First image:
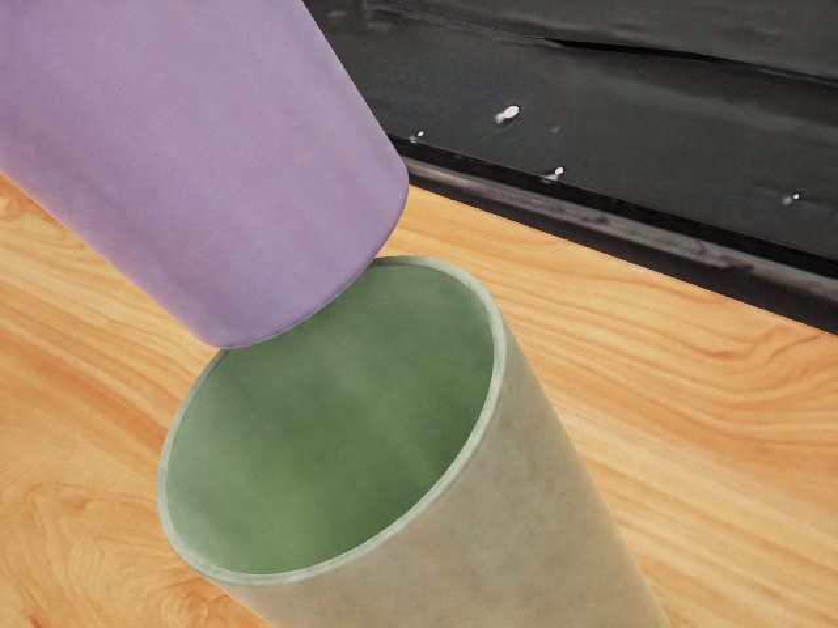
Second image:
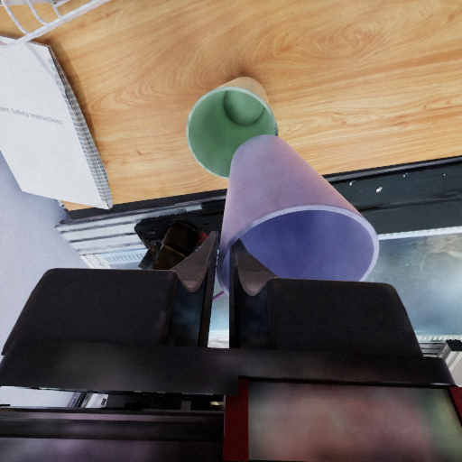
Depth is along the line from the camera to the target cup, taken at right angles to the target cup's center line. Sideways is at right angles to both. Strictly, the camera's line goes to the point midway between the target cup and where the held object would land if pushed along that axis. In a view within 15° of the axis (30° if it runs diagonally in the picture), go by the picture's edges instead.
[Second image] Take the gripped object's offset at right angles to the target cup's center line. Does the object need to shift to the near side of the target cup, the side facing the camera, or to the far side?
near

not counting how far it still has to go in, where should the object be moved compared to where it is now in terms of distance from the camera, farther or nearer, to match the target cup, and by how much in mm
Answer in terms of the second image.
nearer, 14 mm

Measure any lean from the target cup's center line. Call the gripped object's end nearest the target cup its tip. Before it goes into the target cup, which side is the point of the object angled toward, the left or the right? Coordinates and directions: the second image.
It's angled toward the left.

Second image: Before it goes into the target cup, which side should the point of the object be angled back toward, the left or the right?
It should be angled back toward the right.

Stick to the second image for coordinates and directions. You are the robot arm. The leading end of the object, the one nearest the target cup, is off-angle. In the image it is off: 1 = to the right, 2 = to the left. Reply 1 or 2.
2

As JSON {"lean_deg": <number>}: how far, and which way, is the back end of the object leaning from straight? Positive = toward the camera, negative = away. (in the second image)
{"lean_deg": 3}

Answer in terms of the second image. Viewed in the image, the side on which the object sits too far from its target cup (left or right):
Right

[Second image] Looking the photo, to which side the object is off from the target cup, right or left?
Right
